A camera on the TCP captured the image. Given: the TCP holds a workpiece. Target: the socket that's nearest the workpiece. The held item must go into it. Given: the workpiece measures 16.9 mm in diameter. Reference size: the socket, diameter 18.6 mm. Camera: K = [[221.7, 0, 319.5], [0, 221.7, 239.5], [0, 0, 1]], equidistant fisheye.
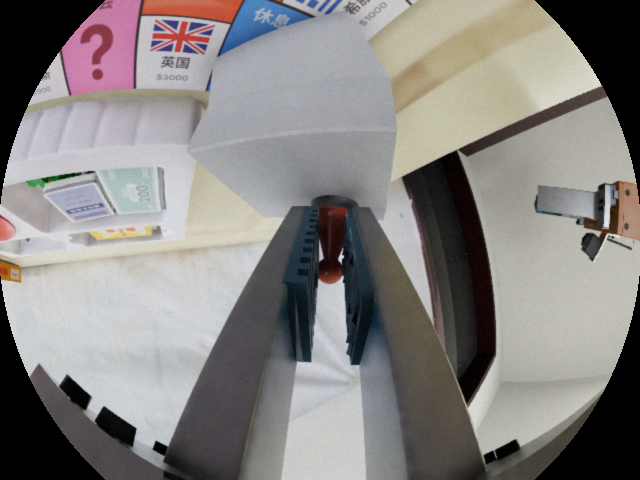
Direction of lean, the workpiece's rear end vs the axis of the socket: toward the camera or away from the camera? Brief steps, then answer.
If it were straight, the workpiece would be seen about 68° from end-on
It's seen about 74° from end-on
Its rear end leans 74 - 68 = 6° away from the camera, so its leading end points toward the camera
Final answer: away
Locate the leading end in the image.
[334, 212]
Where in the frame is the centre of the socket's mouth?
[334, 205]
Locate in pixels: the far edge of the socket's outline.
[334, 214]
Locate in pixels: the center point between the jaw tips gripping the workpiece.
[330, 239]
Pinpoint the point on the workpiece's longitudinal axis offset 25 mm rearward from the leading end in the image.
[328, 280]
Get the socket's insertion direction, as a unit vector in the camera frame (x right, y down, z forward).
[0.10, -0.96, 0.25]
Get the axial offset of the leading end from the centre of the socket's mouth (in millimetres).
3.7 mm
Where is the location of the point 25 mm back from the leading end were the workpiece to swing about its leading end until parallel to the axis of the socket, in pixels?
[328, 280]
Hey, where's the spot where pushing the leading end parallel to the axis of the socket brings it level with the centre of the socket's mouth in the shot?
[335, 203]
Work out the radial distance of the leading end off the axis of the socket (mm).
2.0 mm
